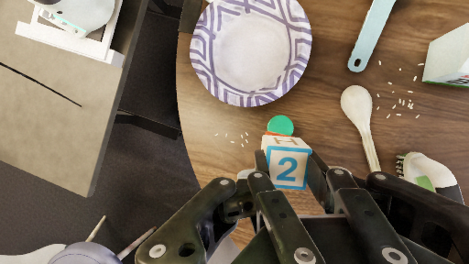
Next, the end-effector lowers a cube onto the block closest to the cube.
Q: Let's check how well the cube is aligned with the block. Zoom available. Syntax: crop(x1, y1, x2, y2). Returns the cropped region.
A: crop(220, 110, 320, 210)
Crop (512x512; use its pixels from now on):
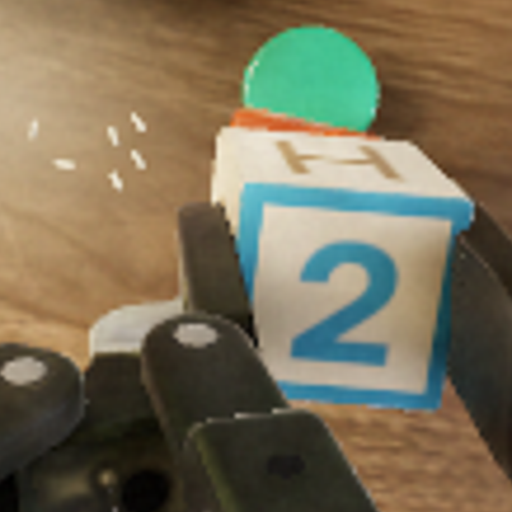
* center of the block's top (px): (301, 215)
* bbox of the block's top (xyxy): [194, 108, 412, 323]
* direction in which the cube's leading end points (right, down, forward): [0.02, -0.23, 0.97]
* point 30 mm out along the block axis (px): (308, 238)
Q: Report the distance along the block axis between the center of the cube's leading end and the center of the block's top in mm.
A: Can't tell exactly when looking along the axis: roughly 8 to 28 mm. A side view would help.
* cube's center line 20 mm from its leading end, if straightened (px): (308, 243)
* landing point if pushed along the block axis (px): (302, 218)
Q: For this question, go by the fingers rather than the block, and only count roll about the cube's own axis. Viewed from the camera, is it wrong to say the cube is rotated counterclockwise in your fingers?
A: Yes
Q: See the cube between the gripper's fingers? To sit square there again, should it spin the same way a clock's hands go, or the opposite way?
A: It should spin the opposite way to a clock's hands, by 7°.
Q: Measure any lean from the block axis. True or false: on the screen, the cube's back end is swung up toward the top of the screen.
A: False
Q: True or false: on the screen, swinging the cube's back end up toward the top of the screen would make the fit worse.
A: False
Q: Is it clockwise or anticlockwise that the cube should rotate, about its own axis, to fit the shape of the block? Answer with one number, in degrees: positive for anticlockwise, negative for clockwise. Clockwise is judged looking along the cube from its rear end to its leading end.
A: -8
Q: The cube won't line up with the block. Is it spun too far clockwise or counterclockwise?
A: It's spun 8° too far counterclockwise.
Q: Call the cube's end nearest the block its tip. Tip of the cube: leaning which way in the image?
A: Left
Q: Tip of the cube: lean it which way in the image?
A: Right
